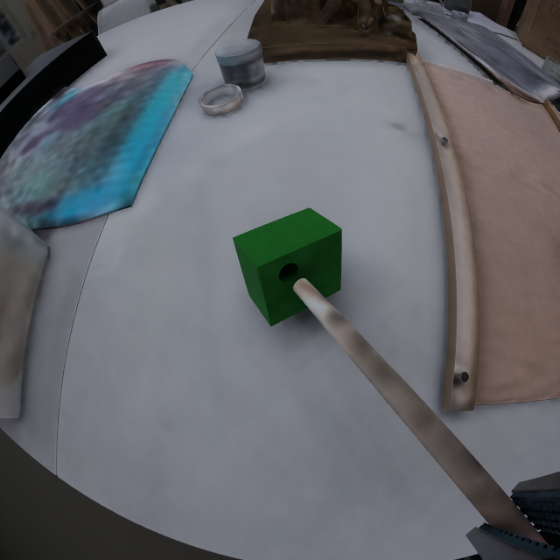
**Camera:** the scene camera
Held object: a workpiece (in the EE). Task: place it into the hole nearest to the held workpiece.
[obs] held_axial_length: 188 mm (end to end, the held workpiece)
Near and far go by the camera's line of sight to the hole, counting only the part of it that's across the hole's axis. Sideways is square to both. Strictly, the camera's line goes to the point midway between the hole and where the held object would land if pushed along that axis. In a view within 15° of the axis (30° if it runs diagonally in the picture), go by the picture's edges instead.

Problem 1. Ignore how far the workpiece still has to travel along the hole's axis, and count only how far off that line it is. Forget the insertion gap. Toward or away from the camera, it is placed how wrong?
Too far away from the camera
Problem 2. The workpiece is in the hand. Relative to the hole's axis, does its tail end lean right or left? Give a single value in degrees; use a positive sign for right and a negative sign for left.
-1
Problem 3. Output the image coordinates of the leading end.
(300, 285)
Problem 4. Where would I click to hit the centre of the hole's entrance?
(288, 272)
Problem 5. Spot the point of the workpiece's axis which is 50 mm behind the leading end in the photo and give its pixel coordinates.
(365, 357)
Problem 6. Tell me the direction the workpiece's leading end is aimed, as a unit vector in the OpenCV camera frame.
[-0.48, -0.56, 0.67]
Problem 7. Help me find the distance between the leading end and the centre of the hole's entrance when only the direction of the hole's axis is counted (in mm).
5.8 mm
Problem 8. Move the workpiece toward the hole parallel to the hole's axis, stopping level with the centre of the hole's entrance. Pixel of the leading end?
(294, 278)
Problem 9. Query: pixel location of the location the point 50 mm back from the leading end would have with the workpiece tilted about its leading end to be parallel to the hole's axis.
(366, 355)
